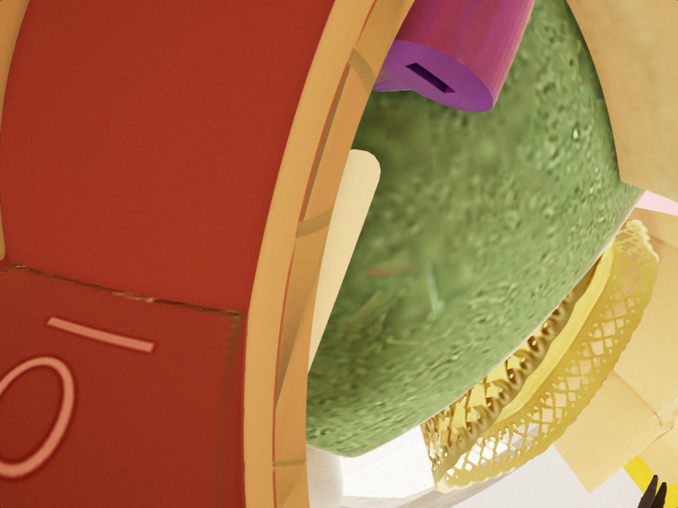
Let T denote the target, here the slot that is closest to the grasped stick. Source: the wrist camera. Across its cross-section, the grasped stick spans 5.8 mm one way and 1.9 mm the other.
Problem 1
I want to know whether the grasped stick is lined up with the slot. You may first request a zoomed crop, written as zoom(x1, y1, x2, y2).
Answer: zoom(190, 0, 540, 350)
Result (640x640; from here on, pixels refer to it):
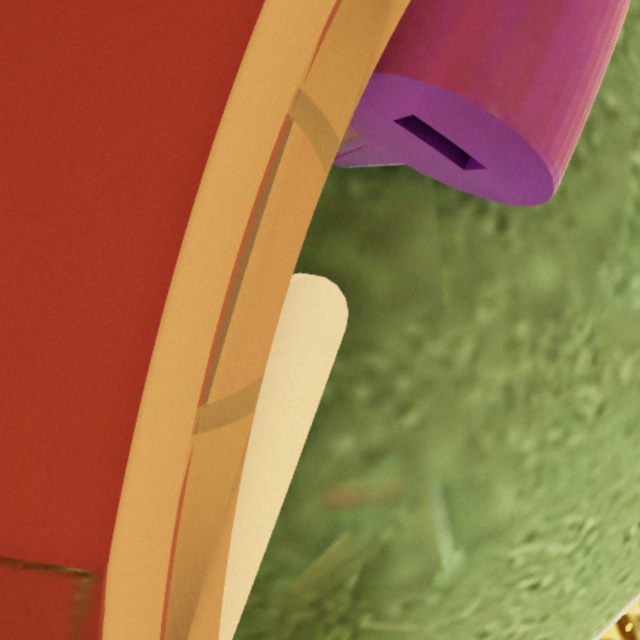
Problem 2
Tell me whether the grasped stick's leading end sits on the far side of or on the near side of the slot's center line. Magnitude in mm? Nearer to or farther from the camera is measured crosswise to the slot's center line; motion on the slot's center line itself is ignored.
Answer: 0.5 mm to the far side
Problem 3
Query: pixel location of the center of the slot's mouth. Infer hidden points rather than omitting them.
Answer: (440, 143)
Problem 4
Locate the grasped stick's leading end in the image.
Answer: (319, 276)
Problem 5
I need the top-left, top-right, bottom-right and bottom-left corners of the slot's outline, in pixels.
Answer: (392, 120), (413, 114), (487, 168), (464, 170)
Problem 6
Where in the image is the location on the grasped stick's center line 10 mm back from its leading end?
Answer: (274, 406)
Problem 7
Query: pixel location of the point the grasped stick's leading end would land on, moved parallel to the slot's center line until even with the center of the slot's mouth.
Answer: (394, 123)
